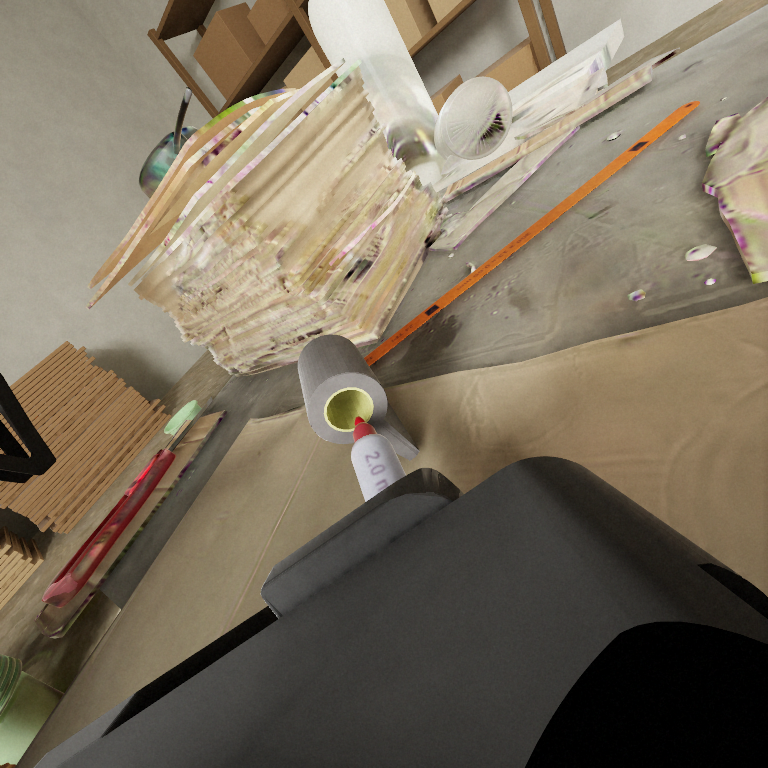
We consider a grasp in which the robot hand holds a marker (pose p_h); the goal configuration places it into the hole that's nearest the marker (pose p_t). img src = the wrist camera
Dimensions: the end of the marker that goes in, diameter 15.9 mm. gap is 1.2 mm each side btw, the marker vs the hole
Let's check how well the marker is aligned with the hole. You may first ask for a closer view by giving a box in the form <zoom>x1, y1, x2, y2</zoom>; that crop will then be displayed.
<zoom>250, 370, 420, 540</zoom>
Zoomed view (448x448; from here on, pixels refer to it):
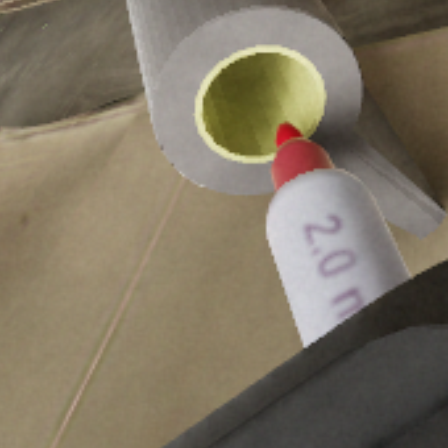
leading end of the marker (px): (283, 126)
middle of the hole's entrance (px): (261, 105)
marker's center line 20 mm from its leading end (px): (321, 218)
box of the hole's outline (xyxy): [202, 52, 318, 156]
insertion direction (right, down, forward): [-0.28, -0.42, 0.86]
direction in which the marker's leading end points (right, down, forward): [-0.32, -0.59, 0.74]
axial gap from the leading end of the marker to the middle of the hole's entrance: 0.3 mm
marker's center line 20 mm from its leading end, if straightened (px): (315, 197)
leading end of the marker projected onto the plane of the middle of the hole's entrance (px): (283, 125)
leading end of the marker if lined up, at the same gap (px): (261, 106)
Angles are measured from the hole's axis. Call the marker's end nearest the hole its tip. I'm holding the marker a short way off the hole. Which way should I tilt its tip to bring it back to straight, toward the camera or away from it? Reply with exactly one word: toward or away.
away
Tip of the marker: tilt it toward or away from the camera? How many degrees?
Away, 12°
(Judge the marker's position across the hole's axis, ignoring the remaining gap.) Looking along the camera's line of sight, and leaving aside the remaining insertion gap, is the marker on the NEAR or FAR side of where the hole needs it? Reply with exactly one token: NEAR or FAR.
FAR
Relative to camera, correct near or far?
Near
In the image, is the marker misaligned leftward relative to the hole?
No
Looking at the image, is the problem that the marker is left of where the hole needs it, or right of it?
It's right of it.
